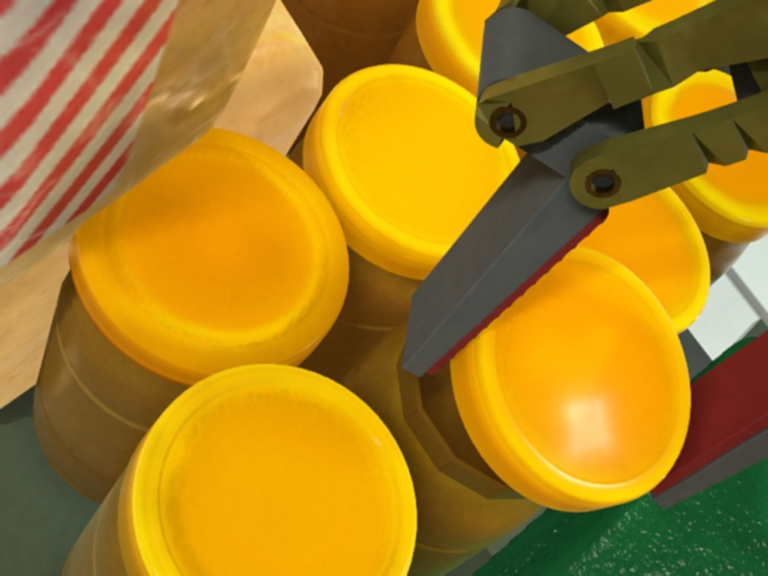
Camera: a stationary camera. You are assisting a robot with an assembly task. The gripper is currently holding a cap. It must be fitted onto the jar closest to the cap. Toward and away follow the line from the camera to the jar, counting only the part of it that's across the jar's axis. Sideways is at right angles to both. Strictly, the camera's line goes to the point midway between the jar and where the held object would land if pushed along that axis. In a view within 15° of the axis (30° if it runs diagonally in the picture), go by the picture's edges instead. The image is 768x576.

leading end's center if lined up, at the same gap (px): [541, 362]
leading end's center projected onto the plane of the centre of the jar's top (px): [529, 400]
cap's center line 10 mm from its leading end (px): [590, 368]
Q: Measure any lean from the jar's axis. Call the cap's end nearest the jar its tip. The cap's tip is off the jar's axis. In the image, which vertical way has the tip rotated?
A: Up
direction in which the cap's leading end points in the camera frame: [-0.46, 0.30, 0.83]
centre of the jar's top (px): [509, 384]
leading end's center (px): [562, 378]
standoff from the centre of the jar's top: 14.0 mm
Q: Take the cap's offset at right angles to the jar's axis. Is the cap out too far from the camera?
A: Yes
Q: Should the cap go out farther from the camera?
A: No
